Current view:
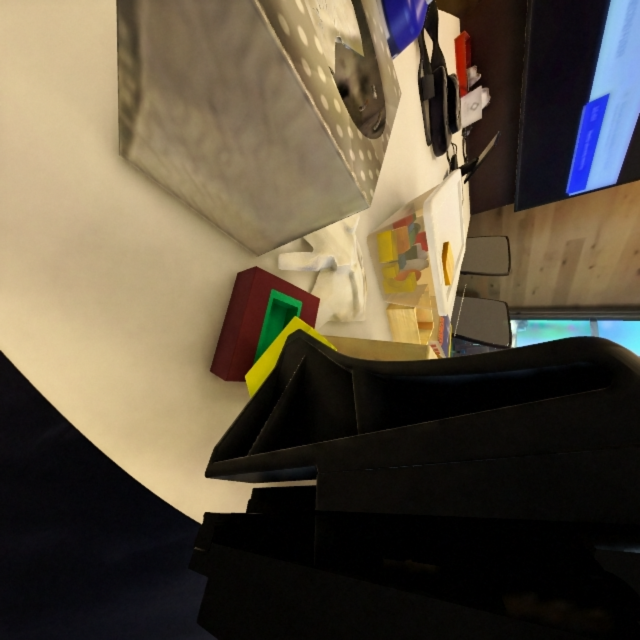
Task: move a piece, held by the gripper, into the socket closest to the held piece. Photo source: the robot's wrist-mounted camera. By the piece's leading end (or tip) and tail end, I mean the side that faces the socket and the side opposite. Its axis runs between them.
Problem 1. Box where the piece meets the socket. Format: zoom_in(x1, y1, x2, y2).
zoom_in(210, 260, 390, 440)
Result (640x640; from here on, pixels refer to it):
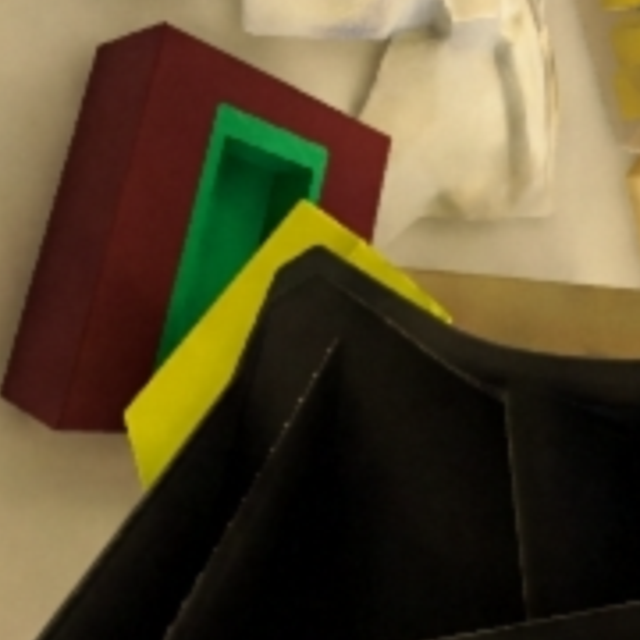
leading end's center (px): (262, 335)
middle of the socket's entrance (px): (248, 261)
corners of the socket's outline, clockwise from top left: (225, 134), (314, 170), (269, 379), (168, 370)
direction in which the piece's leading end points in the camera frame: [-0.48, -0.28, 0.83]
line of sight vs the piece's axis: 32 deg
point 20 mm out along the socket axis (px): (295, 266)
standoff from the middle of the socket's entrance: 0.025 m
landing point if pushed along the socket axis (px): (203, 320)

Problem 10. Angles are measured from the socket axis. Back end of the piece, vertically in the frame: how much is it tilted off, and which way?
19°, down

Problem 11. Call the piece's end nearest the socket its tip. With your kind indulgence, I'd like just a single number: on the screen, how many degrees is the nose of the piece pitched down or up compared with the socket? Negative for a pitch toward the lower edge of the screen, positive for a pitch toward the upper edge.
+19°

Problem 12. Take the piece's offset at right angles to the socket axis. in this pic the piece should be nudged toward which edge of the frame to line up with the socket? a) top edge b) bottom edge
a

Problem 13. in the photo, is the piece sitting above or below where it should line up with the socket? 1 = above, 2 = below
2

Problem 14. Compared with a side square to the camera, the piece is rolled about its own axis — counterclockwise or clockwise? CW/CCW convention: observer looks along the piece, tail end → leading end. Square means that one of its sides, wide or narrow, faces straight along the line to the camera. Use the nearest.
counterclockwise

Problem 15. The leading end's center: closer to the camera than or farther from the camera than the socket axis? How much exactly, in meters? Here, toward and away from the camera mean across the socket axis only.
closer, 0.010 m

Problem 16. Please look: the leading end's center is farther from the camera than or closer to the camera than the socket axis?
closer

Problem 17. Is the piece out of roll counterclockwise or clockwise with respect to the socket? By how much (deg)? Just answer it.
clockwise, 19 deg

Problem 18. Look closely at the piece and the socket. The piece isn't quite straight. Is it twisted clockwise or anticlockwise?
clockwise

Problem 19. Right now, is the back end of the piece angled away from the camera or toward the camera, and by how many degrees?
Toward the camera, 13 degrees

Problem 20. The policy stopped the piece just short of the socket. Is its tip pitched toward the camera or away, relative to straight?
Its tip is pitched away from the camera.
